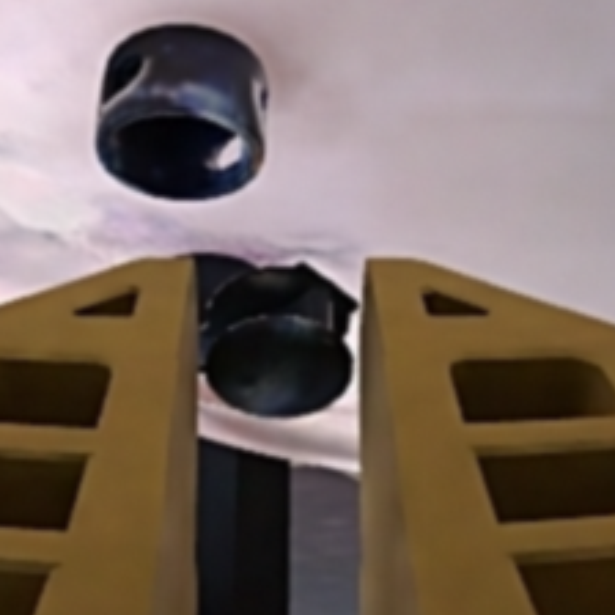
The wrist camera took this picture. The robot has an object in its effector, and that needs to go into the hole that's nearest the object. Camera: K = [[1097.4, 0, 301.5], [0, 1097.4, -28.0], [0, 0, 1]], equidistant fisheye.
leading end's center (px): (279, 313)
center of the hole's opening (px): (179, 157)
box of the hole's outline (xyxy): [109, 115, 249, 196]
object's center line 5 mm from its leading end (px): (279, 354)
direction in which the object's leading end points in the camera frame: [-0.01, -0.49, 0.87]
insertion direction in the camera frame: [0.00, -0.71, 0.70]
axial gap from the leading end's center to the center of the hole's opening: 12.9 mm
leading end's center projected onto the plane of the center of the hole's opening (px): (280, 197)
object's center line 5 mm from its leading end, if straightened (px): (278, 362)
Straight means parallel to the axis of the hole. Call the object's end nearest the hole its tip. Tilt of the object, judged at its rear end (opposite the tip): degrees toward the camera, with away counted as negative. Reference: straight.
15.8°
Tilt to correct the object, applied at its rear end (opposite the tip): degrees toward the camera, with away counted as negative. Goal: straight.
-15.8°
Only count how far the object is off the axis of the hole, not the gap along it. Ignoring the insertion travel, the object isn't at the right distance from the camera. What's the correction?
Bring it closer to the camera.
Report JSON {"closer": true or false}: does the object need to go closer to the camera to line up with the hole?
{"closer": true}
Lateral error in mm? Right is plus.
10.0 mm
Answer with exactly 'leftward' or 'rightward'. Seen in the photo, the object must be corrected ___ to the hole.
leftward
